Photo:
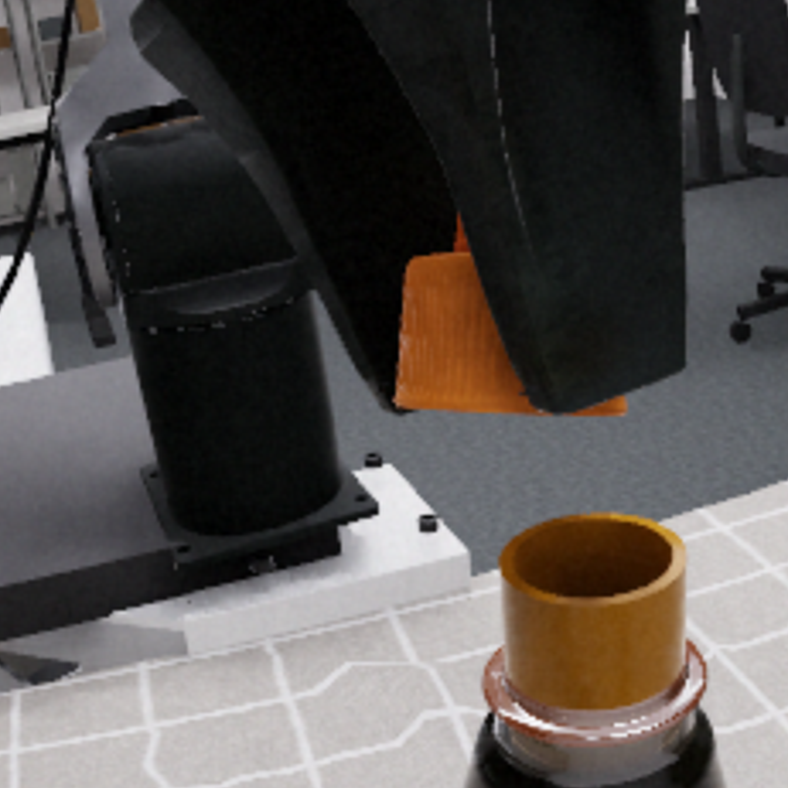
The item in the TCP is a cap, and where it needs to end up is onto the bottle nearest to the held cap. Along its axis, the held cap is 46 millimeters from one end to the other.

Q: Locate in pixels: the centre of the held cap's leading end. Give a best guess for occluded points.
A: [510, 410]
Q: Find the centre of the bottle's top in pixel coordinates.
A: [593, 556]
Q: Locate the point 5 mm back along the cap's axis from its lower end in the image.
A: [511, 373]
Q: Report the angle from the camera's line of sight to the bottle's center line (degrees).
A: 61°
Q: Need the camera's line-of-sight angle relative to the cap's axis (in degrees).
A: 89°
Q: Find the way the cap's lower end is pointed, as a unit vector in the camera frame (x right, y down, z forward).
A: [-0.04, 1.00, 0.00]
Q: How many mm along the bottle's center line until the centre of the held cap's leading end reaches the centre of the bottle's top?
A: 16.7 mm
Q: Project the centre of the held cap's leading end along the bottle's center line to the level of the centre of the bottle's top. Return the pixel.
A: [517, 521]
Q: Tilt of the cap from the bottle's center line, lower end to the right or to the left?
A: Left
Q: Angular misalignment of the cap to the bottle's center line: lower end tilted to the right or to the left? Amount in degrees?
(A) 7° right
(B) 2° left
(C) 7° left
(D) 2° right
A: C
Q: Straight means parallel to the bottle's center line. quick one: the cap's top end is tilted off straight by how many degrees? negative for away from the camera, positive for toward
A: -20°
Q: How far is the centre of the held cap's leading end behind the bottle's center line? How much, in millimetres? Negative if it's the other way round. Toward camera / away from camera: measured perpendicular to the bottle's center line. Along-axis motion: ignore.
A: 11.3
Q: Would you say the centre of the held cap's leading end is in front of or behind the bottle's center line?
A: Behind
